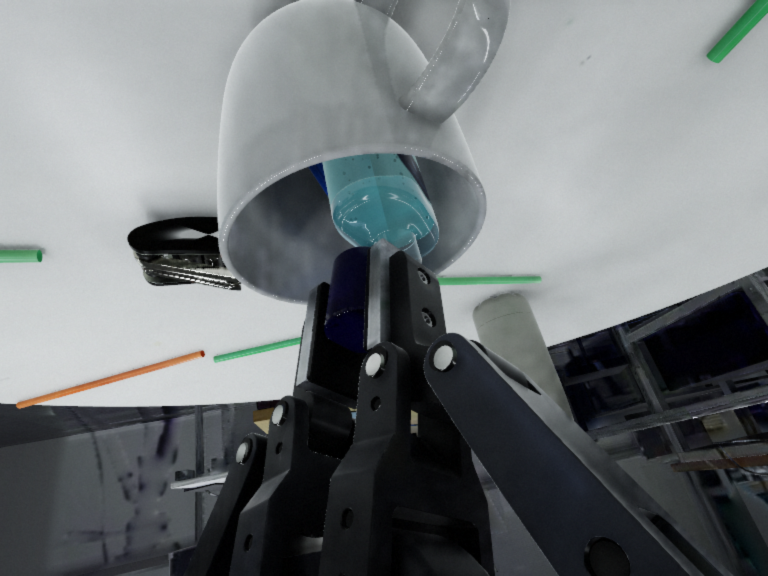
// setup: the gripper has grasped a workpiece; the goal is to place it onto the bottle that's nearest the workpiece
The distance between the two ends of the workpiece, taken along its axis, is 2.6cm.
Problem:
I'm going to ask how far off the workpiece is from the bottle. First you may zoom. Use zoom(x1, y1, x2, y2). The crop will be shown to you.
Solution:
zoom(260, 230, 480, 450)
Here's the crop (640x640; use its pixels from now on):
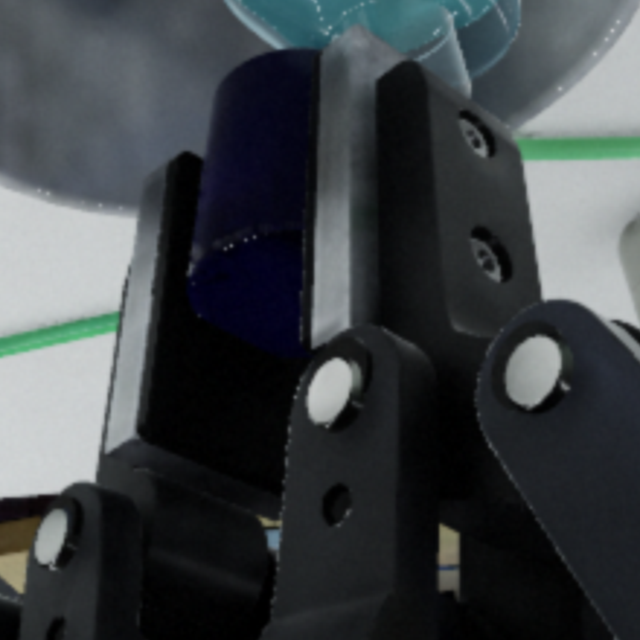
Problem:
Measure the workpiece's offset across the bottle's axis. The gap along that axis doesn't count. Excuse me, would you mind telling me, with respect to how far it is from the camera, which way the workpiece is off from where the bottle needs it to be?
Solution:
Too near the camera
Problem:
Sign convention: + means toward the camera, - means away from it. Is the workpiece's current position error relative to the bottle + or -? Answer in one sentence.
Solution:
The error is +.
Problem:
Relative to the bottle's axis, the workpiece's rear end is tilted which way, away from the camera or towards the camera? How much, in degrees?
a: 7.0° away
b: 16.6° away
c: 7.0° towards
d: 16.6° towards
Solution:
d
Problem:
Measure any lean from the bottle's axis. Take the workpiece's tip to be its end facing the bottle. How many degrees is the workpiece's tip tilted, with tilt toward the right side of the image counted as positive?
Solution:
8.9°
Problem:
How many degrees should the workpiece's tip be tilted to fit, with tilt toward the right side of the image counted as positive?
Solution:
-8.9°
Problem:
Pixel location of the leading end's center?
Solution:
(306, 116)
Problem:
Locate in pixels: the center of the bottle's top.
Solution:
(389, 36)
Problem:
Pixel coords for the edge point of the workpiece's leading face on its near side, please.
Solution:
(292, 45)
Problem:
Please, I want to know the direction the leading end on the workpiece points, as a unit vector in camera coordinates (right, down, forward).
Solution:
[0.00, -0.75, 0.67]
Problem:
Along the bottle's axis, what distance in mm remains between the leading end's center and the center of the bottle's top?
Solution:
9.5 mm
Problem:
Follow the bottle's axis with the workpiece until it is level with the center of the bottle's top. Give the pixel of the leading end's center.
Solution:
(292, 48)
